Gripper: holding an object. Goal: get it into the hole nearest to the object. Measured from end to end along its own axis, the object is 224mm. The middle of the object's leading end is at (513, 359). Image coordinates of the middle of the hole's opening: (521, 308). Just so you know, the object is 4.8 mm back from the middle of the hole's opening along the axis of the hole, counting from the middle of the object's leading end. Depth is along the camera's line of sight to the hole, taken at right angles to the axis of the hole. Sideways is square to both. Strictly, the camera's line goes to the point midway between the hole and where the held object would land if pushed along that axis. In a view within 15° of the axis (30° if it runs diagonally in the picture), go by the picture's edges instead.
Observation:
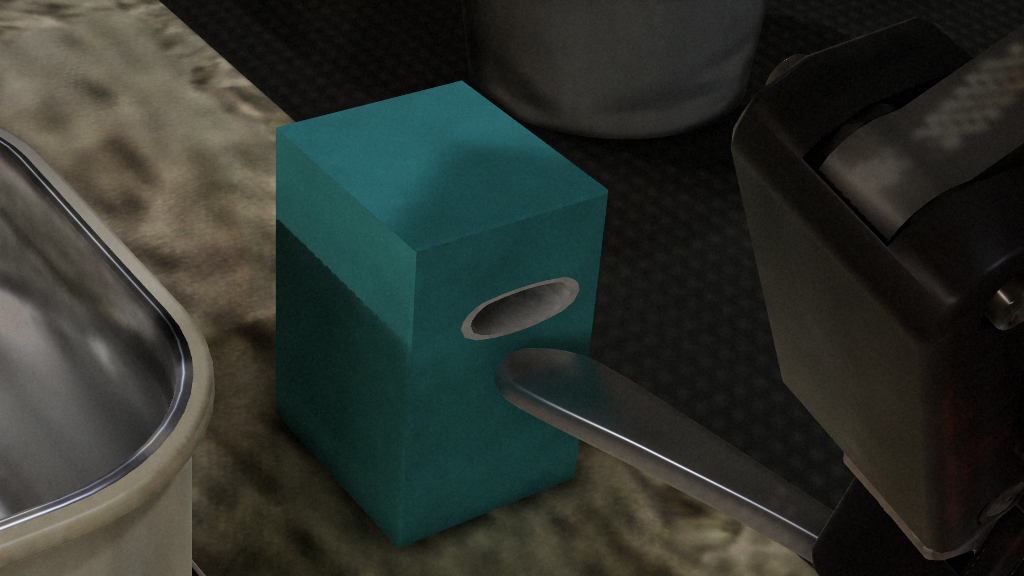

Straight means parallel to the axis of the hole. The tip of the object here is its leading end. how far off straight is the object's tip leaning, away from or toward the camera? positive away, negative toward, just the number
+8.8°
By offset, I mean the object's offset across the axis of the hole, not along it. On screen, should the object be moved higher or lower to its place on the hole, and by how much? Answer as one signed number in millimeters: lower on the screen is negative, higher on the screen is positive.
+7.6 mm
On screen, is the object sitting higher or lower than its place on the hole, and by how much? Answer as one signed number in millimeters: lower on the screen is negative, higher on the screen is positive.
-7.6 mm
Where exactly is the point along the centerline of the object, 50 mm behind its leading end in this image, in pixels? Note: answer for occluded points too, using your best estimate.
(697, 469)
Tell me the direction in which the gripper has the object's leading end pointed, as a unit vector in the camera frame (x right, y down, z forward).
[-0.57, -0.31, 0.76]
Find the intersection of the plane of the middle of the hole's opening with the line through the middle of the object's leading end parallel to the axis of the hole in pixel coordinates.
(497, 345)
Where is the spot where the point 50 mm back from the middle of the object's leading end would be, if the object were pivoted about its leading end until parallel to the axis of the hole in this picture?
(693, 522)
